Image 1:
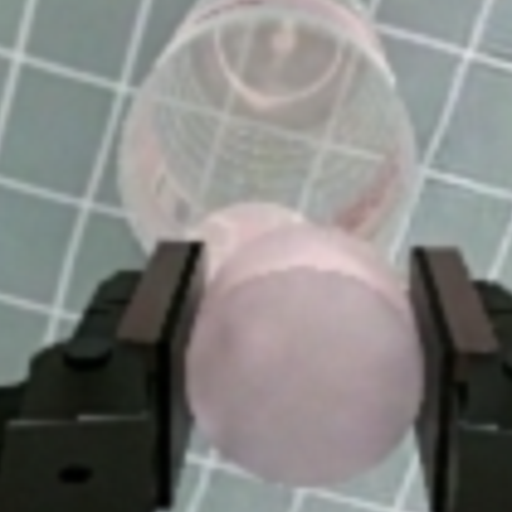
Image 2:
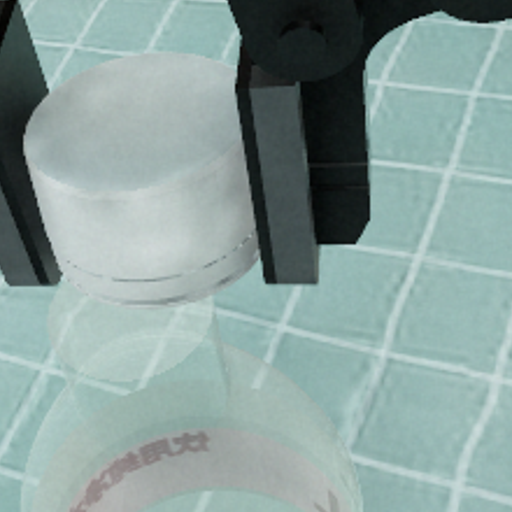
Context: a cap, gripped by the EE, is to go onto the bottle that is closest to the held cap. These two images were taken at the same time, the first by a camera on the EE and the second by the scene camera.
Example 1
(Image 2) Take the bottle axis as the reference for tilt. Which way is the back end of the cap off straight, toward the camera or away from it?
Away from the camera, by 6°.
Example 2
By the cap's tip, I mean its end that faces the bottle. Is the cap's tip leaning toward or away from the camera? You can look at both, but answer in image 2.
It's leaning toward the camera.
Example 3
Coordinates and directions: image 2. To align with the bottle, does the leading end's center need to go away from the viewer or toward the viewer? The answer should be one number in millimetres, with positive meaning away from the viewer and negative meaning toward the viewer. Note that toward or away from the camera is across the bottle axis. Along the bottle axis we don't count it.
+2.3
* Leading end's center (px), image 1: [305, 324]
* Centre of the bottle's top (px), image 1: [256, 277]
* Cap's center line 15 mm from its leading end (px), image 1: [304, 363]
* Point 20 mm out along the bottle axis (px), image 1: [250, 331]
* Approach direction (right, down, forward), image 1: [0.01, -0.27, 0.96]
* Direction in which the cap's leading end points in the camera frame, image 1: [0.02, -0.17, 0.99]
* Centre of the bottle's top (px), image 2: [128, 311]
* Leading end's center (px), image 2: [160, 232]
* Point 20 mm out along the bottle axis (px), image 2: [103, 226]
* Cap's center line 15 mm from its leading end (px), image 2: [142, 150]
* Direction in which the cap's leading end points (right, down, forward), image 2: [0.26, 0.75, 0.61]
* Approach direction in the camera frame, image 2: [0.27, 0.67, 0.69]
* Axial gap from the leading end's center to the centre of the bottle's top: 18.2 mm
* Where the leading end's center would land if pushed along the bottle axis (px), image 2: [180, 310]
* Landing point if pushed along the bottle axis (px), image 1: [305, 276]
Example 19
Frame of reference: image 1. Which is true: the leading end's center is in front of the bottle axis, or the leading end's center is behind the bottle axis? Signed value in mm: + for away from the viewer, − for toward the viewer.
-0.6
